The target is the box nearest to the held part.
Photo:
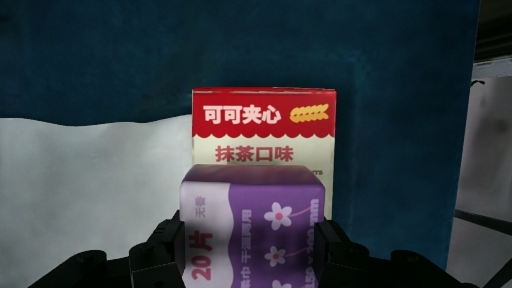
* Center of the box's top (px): (263,197)
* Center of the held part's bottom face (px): (247,225)
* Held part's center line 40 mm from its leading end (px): (247,260)
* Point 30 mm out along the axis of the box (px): (267,214)
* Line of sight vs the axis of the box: 19°
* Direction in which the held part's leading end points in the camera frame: [-0.02, -0.14, 0.99]
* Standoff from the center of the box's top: 29.6 mm
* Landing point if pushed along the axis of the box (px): (247,207)
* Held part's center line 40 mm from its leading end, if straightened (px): (249,261)
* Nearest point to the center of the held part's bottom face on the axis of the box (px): (267,213)
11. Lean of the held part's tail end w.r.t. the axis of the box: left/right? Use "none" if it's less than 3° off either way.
none
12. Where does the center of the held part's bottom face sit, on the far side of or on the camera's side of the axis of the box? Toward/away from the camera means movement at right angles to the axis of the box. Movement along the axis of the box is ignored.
Far side
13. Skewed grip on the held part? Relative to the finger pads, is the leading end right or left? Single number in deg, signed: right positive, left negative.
0
